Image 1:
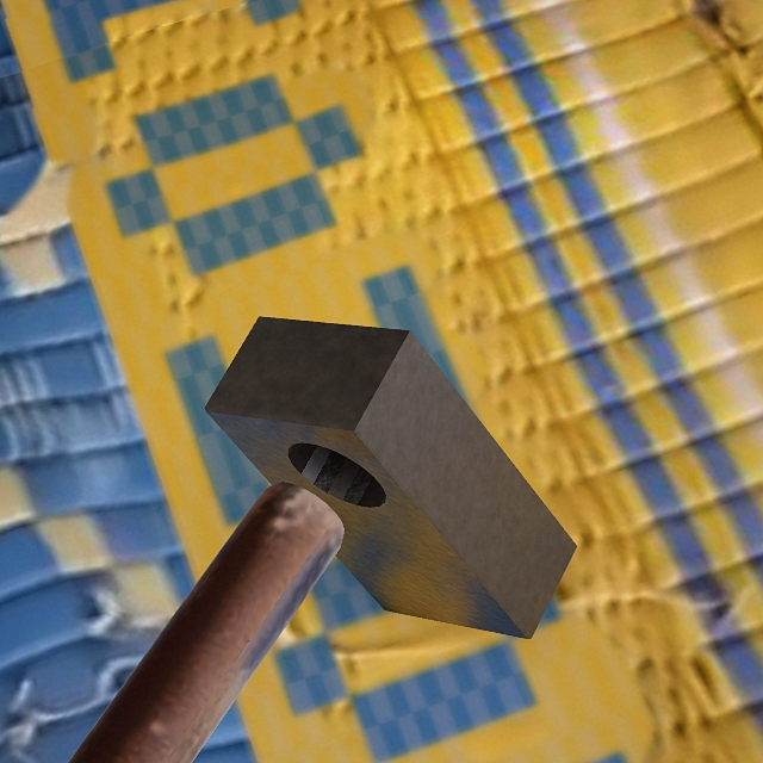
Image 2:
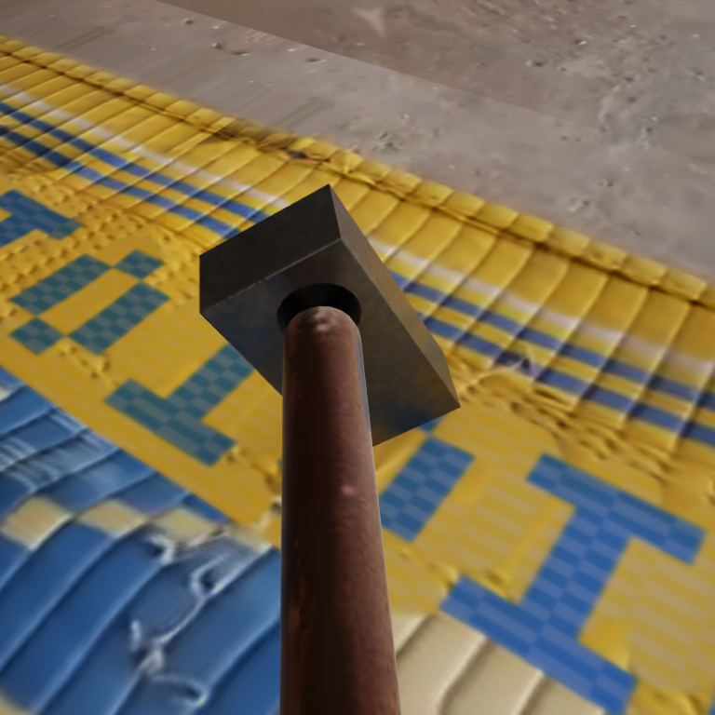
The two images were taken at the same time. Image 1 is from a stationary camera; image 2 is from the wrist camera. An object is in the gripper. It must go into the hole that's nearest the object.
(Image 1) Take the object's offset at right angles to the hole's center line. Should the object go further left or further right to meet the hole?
right

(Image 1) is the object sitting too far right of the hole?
no

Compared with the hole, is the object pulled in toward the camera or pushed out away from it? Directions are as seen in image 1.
Pulled in

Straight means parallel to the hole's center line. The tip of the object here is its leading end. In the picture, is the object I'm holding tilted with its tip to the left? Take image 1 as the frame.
No

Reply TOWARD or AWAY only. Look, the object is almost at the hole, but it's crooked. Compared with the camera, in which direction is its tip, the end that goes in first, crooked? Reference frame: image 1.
AWAY

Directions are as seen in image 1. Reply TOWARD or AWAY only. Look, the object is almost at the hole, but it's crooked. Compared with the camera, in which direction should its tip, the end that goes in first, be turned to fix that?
TOWARD
